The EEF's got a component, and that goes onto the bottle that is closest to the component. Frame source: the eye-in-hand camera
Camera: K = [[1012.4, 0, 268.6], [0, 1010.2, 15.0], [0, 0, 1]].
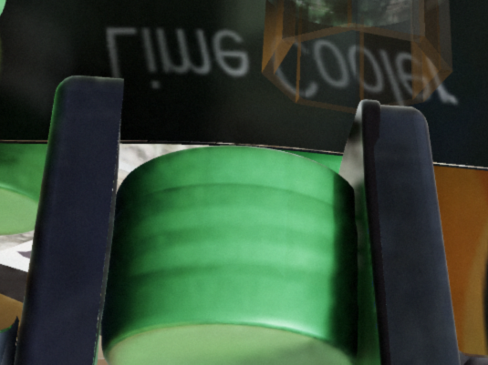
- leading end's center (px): (239, 199)
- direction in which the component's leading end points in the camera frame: [0.03, -0.81, 0.59]
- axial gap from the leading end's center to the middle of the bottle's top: 15.0 mm
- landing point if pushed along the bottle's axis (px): (247, 73)
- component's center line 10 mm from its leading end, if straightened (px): (233, 293)
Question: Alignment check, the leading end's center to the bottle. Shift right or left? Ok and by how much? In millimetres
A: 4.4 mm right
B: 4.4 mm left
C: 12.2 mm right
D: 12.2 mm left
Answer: C
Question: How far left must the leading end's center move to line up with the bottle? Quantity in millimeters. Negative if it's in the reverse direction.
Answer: -12.2
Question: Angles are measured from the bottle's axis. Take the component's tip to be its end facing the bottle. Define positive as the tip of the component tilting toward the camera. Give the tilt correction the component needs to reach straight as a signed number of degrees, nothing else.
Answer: 5
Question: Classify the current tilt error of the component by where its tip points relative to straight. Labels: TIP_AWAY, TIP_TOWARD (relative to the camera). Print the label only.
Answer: TIP_AWAY
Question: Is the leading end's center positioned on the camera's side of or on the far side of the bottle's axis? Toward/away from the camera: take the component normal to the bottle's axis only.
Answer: far side
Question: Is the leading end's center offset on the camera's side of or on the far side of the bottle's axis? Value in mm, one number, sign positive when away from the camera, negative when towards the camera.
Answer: 1.1
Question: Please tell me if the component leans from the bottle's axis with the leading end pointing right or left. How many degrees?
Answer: 1 deg left
